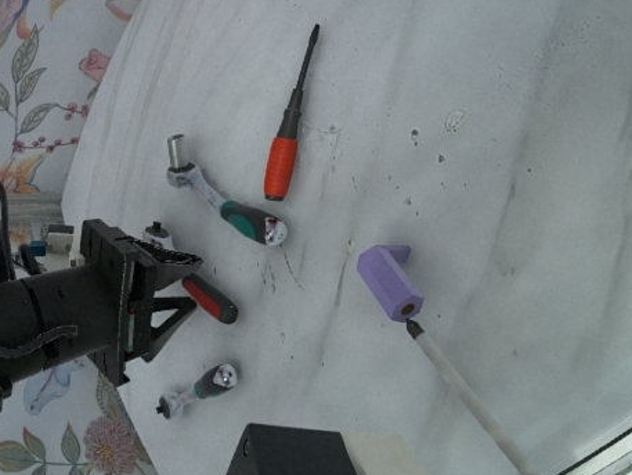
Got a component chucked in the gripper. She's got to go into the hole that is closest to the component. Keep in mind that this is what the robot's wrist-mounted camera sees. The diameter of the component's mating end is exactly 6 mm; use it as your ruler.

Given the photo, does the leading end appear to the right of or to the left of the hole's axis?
Left
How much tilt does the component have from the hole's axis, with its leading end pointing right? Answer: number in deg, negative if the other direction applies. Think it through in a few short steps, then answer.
Leading end at (406, 319)
50 mm back along its center line: (472, 402)
If it were straight, that would be at (469, 404)
The difference has a component of 3.5 px right
At about 2.49 px/mm, that's 3.5 / 2.49 = 1.4 mm
Its tail end leans asin(1.4 / 50) = 2° that way, so its leading end points left
Answer: -2
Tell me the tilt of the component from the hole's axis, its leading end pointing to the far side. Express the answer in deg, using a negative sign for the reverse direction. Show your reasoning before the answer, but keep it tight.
If it were straight, the component would be seen about 58° from end-on
It's seen about 59° from end-on
Its tail end leans 59 - 58 = 1° to the far side, so its leading end points to the near side
Answer: -1
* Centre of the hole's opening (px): (407, 309)
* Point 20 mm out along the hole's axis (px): (431, 341)
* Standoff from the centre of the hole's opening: 1.6 mm
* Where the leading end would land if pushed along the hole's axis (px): (404, 316)
